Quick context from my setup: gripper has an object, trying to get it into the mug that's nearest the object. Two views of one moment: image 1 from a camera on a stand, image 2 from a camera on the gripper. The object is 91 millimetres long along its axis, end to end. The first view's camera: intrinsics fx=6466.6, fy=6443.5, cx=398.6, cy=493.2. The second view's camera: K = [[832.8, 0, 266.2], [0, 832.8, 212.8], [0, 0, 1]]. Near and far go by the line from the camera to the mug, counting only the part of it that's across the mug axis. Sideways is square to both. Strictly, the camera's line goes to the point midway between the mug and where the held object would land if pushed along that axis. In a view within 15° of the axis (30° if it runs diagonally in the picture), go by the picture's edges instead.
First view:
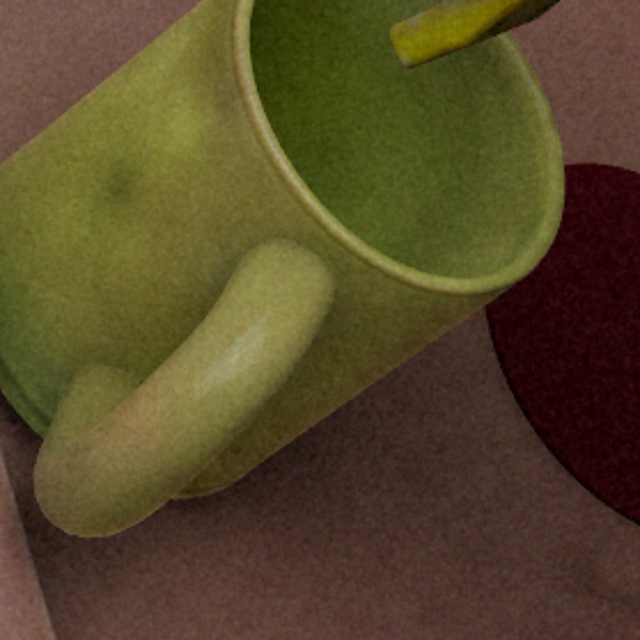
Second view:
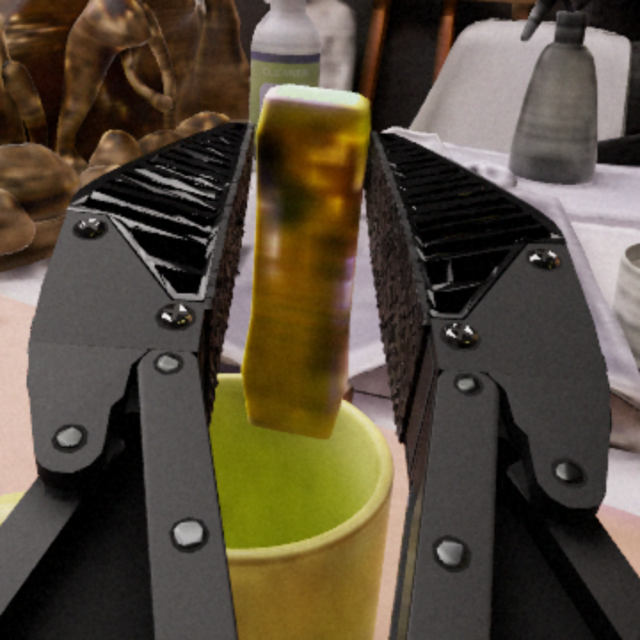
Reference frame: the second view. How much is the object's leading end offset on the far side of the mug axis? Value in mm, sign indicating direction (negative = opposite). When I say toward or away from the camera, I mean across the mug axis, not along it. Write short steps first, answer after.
The second view: leading end at (291, 424), mug at (238, 447)
The first view: leading end at (424, 38), mug at (406, 105)
Let g be the gap along the axis, d the offset away from the second view's camera, and s the offset to the right in the second view
s ≈ 13.3 mm
In the second view it looks 6.2 mm out along the axis: 0.83 g + 0.56 d - 0.02 s = 6.2
In the first view it looks -8.0 mm across the axis (down is positive): -1.0 d - 0.03 s = -8.0
Solving: g = 2.7 mm, d = 7.6 mm
=> 7.6
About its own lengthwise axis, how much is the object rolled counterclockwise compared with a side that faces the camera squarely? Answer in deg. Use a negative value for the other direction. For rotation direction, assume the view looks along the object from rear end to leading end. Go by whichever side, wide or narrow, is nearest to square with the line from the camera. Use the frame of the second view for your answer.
-9
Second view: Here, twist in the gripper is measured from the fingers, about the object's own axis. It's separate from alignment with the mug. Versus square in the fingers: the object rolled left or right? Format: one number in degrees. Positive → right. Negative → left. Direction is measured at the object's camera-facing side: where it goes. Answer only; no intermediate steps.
-11
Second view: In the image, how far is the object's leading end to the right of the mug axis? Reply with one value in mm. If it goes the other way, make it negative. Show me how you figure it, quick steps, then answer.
Leading end at (291, 424), mug at (238, 447)
Gap along the axis ≈ 2.8 mm
Pushed straight in, it lands at (290, 433)
Its miss has a component of 51.4 px right
Scale that way ≈ 3.87 px/mm
Offset = 51.4 / 3.87 = 13.3 mm
=> 13.3
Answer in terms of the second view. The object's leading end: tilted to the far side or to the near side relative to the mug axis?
far side
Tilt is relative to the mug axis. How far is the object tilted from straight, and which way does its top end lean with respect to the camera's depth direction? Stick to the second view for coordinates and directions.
12 degrees, top end toward the camera
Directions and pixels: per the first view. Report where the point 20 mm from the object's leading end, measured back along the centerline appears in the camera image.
(503, 6)
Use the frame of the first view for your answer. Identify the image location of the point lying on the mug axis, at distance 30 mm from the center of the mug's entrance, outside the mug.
(505, 29)
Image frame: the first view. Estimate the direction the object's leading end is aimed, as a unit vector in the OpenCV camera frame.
[-0.74, 0.25, 0.63]
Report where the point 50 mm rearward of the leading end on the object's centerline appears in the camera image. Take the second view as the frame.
(302, 265)
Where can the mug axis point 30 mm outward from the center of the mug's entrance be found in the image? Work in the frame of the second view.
(241, 341)
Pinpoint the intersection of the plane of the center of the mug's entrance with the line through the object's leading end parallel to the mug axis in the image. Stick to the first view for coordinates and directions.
(415, 45)
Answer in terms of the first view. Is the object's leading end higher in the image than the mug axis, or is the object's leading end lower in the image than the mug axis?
higher
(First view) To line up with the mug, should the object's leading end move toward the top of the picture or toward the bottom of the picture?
down
